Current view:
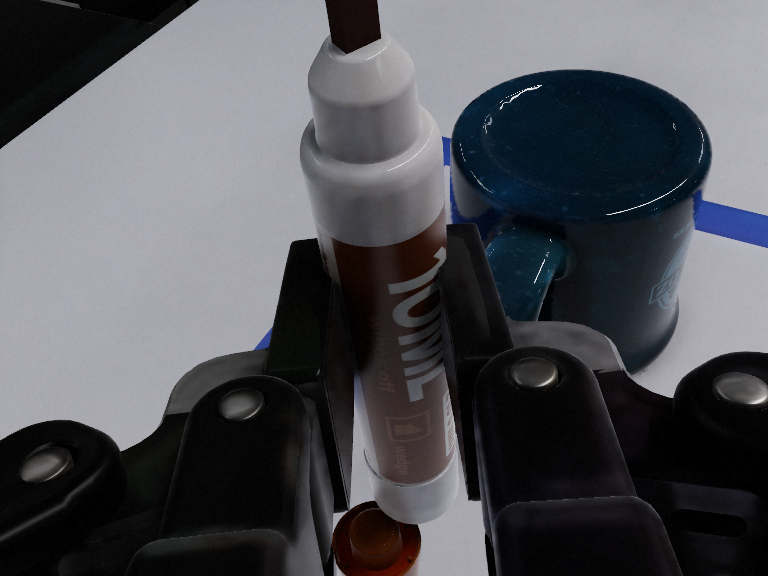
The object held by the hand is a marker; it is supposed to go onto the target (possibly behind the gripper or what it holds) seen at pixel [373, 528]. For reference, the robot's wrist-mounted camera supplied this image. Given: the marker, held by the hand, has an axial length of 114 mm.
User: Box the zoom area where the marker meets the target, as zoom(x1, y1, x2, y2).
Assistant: zoom(280, 316, 540, 576)
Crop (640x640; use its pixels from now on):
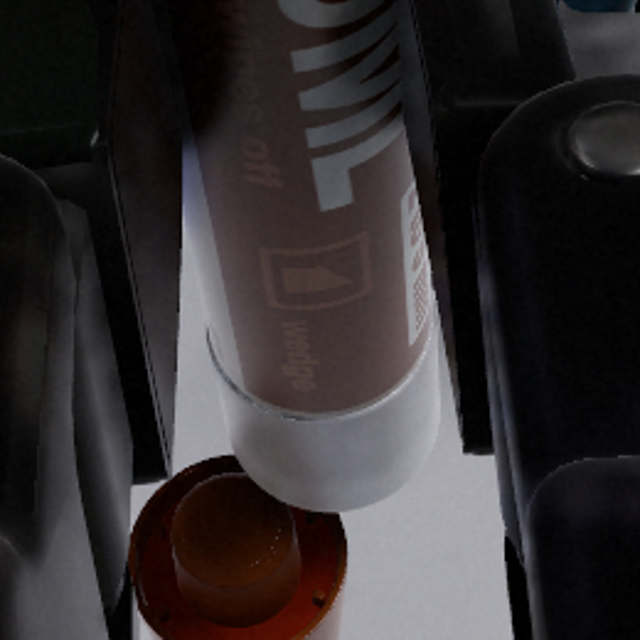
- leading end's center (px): [332, 412]
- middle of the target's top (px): [231, 523]
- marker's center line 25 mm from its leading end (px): [312, 258]
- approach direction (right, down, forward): [0.08, 0.69, 0.72]
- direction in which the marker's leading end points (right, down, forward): [0.09, 0.64, 0.76]
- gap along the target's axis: 3.8 mm
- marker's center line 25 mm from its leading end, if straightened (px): [316, 240]
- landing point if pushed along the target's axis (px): [335, 435]
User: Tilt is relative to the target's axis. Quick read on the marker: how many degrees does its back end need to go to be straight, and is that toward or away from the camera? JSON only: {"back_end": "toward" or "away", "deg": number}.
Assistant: {"back_end": "away", "deg": 4}
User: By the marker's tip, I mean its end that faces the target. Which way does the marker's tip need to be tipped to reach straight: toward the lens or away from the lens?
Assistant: Toward the lens, by 4°.
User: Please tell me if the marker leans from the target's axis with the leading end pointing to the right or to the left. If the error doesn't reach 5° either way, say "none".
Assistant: none
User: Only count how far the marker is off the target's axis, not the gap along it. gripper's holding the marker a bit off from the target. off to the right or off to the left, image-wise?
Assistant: to the right
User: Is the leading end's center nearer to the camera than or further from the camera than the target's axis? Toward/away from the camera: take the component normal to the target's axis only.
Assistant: further
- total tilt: 4°
